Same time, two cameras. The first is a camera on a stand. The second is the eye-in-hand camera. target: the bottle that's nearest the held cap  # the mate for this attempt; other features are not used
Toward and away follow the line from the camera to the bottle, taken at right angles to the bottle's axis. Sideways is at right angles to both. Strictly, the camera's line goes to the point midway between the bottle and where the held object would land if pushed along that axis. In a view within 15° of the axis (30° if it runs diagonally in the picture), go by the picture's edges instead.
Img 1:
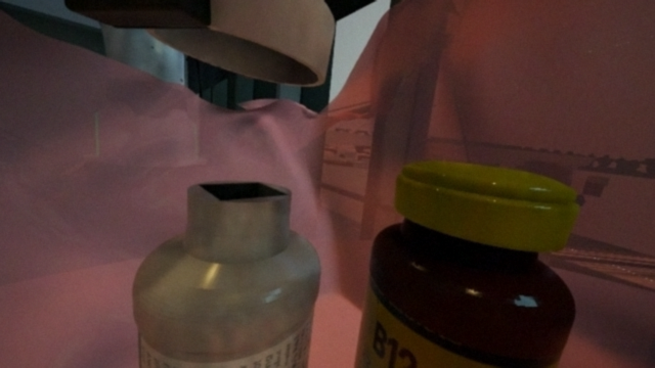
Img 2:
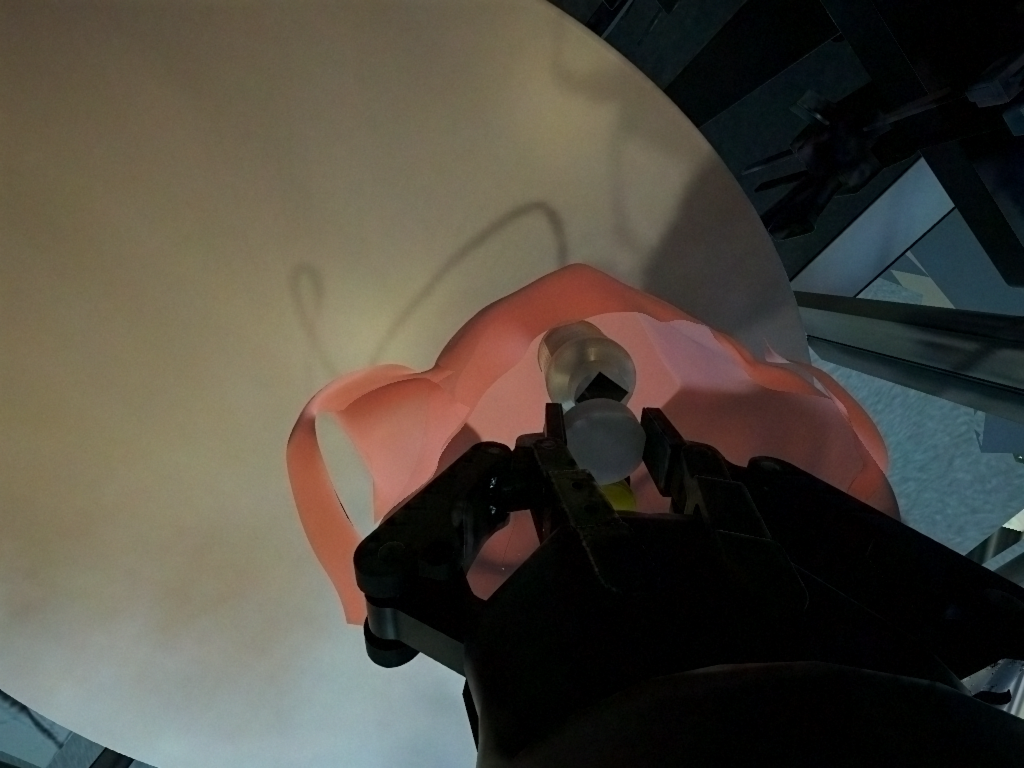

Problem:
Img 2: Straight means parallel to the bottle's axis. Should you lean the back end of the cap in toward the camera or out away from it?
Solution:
toward
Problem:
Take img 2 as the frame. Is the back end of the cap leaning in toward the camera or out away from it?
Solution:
away
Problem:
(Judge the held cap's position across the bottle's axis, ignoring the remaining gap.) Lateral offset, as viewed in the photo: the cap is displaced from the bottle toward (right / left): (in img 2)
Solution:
Left
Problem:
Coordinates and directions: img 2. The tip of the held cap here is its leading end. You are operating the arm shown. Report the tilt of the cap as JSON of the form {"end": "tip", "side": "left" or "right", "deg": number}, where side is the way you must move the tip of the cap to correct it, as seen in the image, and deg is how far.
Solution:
{"end": "tip", "side": "left", "deg": 4}
